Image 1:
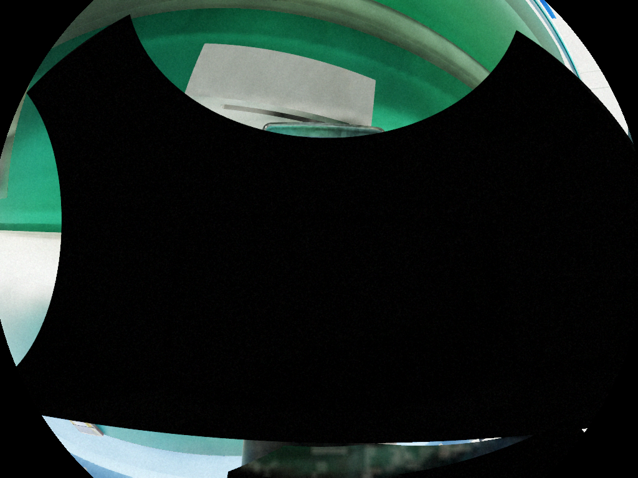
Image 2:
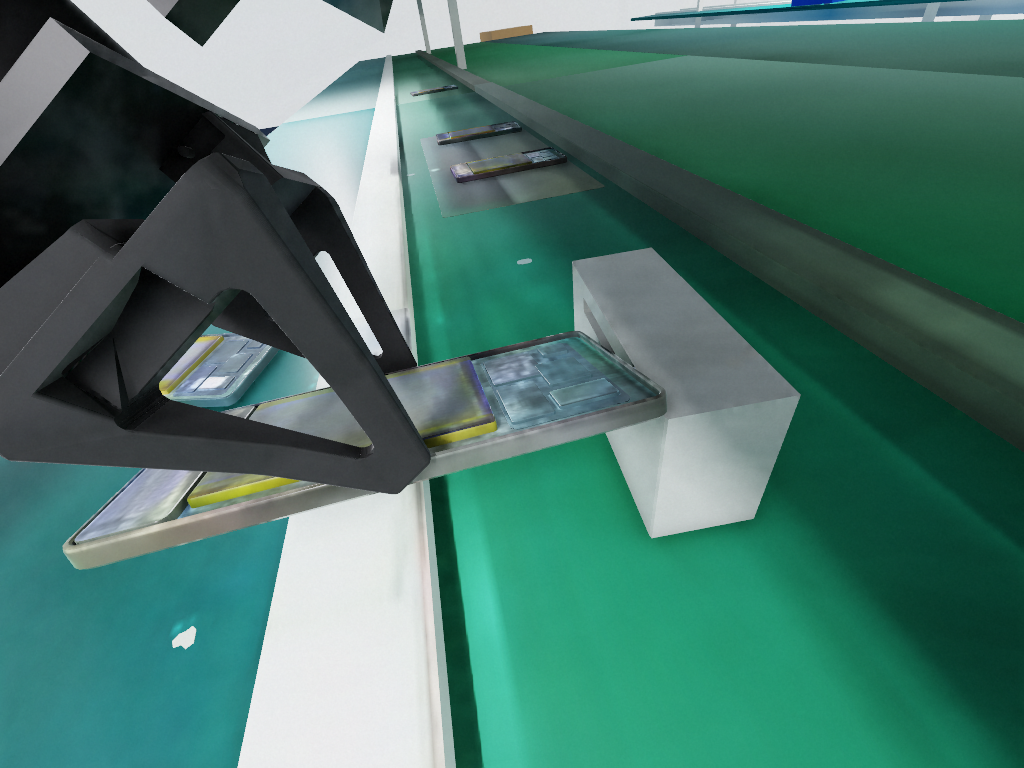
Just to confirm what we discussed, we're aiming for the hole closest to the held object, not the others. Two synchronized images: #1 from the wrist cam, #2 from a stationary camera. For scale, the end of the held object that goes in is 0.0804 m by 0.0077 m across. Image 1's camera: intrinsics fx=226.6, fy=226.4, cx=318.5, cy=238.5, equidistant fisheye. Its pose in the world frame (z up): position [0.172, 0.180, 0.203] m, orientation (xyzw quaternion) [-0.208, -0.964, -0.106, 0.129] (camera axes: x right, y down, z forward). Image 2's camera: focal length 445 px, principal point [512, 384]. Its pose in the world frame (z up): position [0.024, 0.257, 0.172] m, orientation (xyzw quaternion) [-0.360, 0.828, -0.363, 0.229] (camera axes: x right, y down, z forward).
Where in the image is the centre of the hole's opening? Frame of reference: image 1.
[278, 114]
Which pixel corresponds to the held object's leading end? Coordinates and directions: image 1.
[324, 124]
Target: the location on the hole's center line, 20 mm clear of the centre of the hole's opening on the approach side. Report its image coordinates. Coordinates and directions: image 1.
[273, 141]
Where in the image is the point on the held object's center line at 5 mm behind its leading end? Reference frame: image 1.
[324, 131]
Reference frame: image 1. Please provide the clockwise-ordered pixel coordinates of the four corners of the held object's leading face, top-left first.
[265, 121], [383, 127], [380, 130], [267, 126]
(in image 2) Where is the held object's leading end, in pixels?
[617, 363]
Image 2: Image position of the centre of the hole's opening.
[606, 347]
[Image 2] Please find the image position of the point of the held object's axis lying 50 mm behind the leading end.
[488, 394]
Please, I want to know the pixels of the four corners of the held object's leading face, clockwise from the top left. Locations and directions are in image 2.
[580, 329], [670, 391], [671, 414], [582, 345]
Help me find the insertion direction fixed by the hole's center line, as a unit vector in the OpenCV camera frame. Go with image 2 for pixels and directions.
[0.98, -0.18, 0.03]
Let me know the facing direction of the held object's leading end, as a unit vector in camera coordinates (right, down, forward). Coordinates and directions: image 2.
[0.96, -0.23, 0.13]
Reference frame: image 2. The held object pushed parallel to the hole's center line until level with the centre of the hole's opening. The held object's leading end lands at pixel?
[631, 361]
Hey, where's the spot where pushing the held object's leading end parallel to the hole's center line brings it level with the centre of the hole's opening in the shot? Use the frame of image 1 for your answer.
[326, 117]
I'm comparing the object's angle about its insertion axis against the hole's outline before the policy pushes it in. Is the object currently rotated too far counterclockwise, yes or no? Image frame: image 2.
Yes.
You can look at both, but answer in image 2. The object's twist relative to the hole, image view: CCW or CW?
CCW
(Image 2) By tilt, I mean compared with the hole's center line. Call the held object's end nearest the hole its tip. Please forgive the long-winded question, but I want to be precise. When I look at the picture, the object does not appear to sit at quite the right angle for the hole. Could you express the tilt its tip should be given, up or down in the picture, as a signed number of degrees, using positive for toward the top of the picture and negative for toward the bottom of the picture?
-3°
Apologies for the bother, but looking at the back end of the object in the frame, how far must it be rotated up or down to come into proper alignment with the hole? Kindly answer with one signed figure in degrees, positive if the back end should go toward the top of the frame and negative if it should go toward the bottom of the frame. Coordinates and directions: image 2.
+3°
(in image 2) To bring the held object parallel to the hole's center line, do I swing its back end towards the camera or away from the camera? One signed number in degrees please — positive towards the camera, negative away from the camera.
-6
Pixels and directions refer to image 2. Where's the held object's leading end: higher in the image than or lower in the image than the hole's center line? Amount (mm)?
Lower, 7.3 mm
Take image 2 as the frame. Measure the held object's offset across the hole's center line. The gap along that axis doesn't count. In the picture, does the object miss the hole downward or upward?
It misses downward in the picture.
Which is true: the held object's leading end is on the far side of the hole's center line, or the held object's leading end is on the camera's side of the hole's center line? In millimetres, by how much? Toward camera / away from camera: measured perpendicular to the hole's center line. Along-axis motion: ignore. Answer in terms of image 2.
Camera's side, 31.9 mm
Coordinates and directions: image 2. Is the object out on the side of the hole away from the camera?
No
